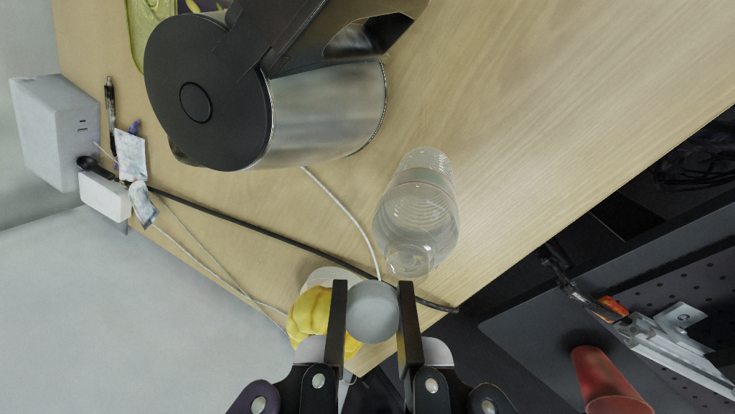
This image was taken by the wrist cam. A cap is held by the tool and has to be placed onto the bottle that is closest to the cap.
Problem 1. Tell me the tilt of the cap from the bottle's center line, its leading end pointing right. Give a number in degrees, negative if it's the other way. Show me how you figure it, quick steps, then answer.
Leading end at (371, 304)
10 mm back along its center line: (372, 318)
If it were straight, that would be at (366, 320)
The difference has a component of 5.0 px right
At about 2.11 px/mm, that's 5.0 / 2.11 = 2.4 mm
Its rear end leans asin(2.4 / 10) = 14° that way, so its leading end points left
=> -14

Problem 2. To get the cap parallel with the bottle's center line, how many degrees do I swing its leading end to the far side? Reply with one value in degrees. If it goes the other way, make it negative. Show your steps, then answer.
Leading end at (371, 304)
10 mm back along its center line: (372, 318)
If it were straight, that would be at (366, 320)
The difference has a component of 3.3 px to the near side
At about 1.4 px/mm, that's 3.3 / 1.4 = 2.4 mm
Its rear end leans asin(2.4 / 10) = 14° that way, so its leading end points to the far side
=> -14

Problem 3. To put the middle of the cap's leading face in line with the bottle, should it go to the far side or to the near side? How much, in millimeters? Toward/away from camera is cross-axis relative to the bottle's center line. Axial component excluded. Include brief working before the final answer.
Leading end at (371, 304), bottle at (407, 261)
Gap along the axis ≈ 29.5 mm
Pushed straight on, it lands at (383, 267)
Its miss has a component of 12.9 px to the far side
Scale that way ≈ 1.29 px/mm
Offset = 12.9 / 1.29 = 10.0 mm
=> 10.0 mm to the near side

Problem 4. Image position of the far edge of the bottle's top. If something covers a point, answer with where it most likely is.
(403, 277)
